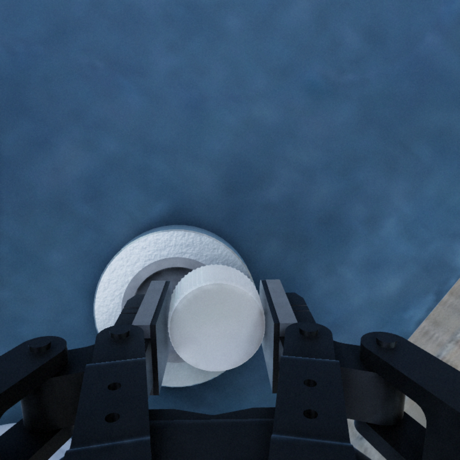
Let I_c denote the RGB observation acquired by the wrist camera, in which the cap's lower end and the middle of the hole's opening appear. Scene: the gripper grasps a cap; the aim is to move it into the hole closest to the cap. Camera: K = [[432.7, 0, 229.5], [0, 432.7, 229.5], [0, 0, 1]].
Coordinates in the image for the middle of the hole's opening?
(177, 310)

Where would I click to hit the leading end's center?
(215, 307)

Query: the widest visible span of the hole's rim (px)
90 px

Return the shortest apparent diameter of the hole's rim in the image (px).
86 px

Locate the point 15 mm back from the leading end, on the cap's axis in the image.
(217, 325)

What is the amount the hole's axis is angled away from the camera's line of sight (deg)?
19 degrees

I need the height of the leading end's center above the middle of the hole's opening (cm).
1.8 cm

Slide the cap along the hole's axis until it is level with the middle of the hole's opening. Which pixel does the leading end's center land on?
(213, 292)

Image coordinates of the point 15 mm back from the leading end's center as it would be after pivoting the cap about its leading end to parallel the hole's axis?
(216, 322)

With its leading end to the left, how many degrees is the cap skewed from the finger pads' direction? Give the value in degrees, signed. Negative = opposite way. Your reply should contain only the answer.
3

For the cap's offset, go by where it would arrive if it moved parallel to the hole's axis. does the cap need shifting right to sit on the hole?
no

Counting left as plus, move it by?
14 mm

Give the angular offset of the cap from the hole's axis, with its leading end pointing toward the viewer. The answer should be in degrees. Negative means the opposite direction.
4

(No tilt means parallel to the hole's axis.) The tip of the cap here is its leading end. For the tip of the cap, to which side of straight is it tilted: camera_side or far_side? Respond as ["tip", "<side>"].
["tip", "camera_side"]

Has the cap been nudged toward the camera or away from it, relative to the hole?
Toward it
